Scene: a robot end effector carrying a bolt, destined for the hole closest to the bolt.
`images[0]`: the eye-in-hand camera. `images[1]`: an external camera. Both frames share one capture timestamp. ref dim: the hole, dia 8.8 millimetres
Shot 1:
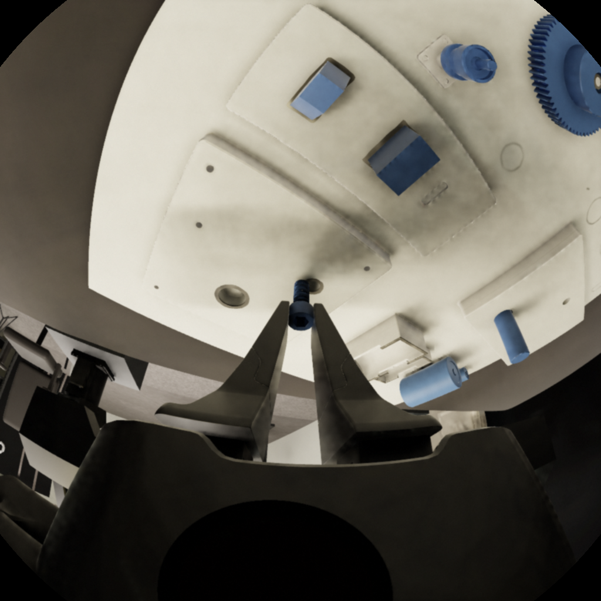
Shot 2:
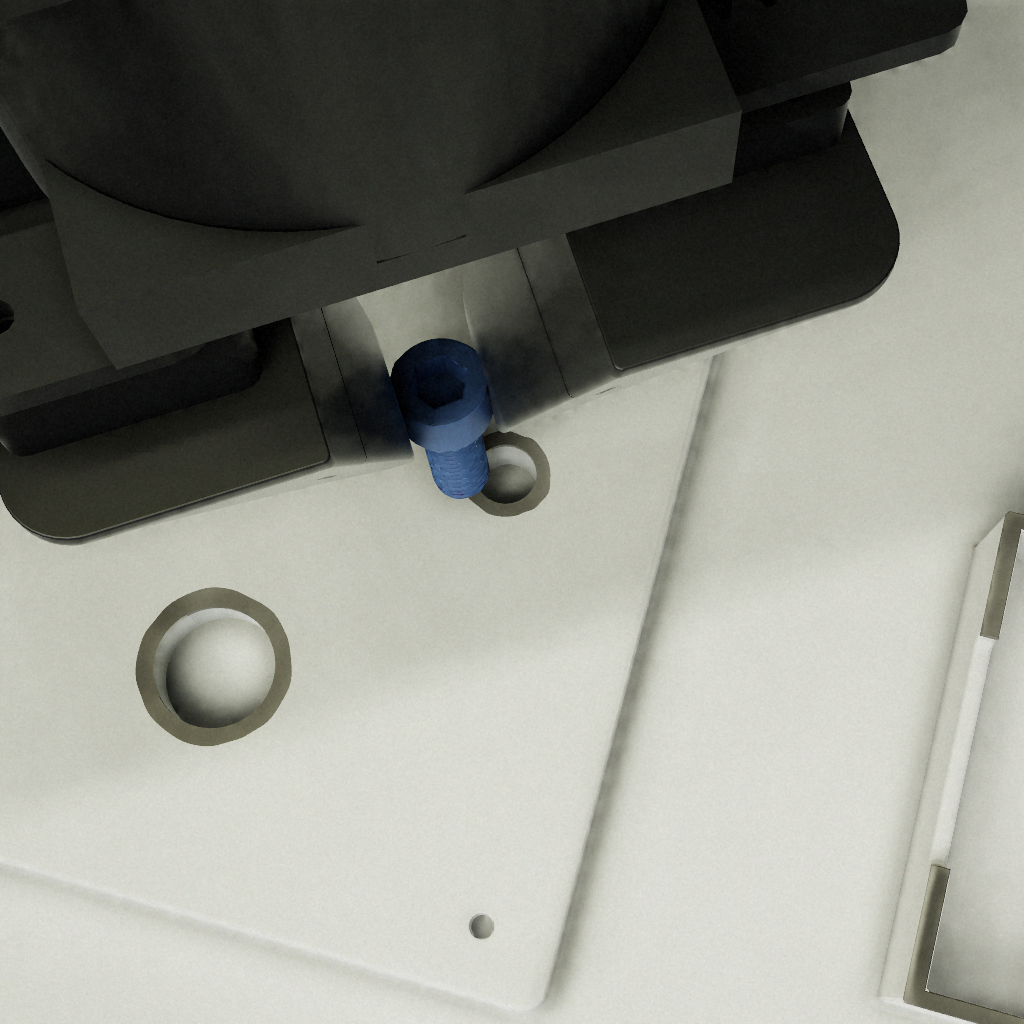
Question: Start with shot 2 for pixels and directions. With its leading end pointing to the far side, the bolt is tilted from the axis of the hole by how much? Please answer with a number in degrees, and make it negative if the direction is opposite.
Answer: -8
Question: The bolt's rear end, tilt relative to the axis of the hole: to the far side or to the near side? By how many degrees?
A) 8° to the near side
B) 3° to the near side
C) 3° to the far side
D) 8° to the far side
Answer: D
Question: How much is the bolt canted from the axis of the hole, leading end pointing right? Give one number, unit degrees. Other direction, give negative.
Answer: 1
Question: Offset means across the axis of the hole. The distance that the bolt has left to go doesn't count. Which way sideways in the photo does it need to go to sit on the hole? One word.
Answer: right
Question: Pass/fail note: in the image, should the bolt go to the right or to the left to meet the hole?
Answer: To the right
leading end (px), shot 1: (301, 284)
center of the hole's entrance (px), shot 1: (312, 286)
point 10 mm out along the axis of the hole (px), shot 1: (312, 300)
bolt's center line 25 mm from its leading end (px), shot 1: (300, 317)
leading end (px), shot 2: (461, 472)
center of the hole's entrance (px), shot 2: (505, 473)
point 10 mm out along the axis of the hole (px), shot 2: (503, 453)
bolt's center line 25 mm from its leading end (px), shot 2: (441, 392)
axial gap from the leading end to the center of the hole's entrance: 0.10 cm
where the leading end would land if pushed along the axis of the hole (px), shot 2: (461, 474)
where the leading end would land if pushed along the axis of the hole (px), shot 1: (301, 283)
